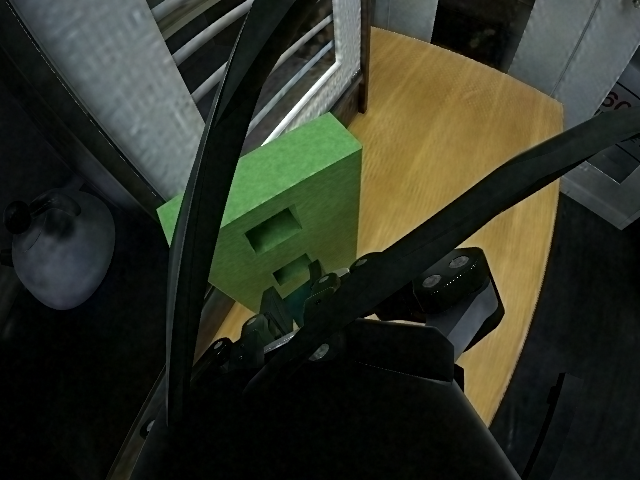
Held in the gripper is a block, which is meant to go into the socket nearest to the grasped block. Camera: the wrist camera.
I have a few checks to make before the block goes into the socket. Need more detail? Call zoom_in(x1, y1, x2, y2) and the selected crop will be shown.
zoom_in(240, 200, 350, 310)
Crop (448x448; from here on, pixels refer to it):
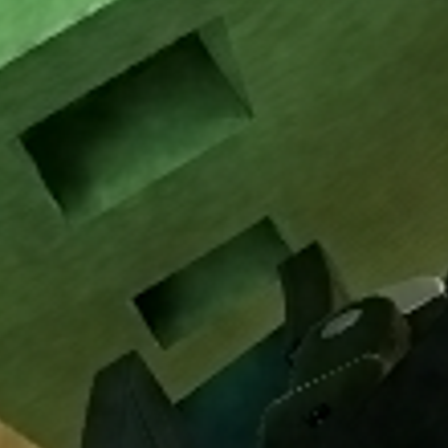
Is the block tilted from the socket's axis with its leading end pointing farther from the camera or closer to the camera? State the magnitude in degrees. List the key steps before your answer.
If it were straight, the block would be seen about 74° from end-on
It's seen about 74° from end-on
Its back end leans 74 - 74 = 0°
Answer: 0°
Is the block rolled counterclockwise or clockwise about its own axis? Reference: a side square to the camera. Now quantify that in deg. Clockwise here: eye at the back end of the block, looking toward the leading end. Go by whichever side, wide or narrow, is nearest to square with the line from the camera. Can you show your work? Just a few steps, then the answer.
Across its leading end, its midline runs from (205, 411) to (336, 314)
Square to the camera, that would run from (198, 408) to (341, 318)
So it's rolled about 15° counterclockwise
Answer: Counterclockwise, 15°
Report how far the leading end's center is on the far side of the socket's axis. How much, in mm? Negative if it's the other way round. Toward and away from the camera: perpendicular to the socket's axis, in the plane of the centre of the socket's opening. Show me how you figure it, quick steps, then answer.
Leading end at (269, 363), socket at (218, 283)
Gap along the axis ≈ 18.4 mm
Pushed straight in, it lands at (208, 266)
Its miss has a component of 19.7 px closer to the camera
Scale that way ≈ 2.28 px/mm
Offset = 19.7 / 2.28 = 8.6 mm
Answer: -8.6
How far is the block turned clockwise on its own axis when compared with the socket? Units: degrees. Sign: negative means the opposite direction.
-17
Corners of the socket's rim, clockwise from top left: (125, 302), (282, 206), (301, 266), (162, 351)
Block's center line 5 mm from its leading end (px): (287, 391)
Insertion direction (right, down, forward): [-0.53, -0.76, 0.38]
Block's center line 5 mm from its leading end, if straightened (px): (287, 391)
